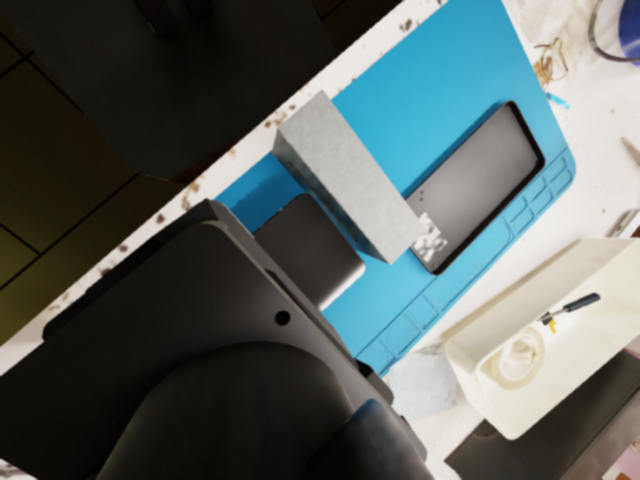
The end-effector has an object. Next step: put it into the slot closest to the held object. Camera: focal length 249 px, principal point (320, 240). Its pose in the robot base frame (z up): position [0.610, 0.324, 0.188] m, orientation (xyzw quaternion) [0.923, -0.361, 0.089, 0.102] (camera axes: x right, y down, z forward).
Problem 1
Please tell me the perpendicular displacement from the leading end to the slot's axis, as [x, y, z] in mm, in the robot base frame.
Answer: [0.0, 18.5, -2.3]
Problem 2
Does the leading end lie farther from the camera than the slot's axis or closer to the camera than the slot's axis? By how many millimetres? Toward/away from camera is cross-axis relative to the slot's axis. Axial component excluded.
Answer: Hard to tell from this view: somewhere between 0 mm and 13 mm farther. A closer look or another angle would help.
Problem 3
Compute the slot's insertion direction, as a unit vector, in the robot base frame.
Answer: [1.00, 0.00, 0.00]
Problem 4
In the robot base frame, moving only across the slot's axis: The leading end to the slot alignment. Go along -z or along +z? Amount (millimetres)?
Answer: Hard to tell from this view: probably between 10 mm -z and 1 mm +z. I'd look again from closer, or from another side.
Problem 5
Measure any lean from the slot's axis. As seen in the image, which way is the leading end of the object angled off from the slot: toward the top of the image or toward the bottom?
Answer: bottom
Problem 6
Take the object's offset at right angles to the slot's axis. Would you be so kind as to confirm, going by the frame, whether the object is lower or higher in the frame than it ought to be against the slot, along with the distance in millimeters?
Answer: Lower, 19 mm
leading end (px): (338, 230)
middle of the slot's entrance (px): (325, 204)
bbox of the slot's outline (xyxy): [288, 160, 359, 242]
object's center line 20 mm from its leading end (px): (315, 250)
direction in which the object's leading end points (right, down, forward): [0.75, -0.65, 0.09]
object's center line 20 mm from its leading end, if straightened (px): (316, 250)
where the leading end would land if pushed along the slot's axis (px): (343, 224)
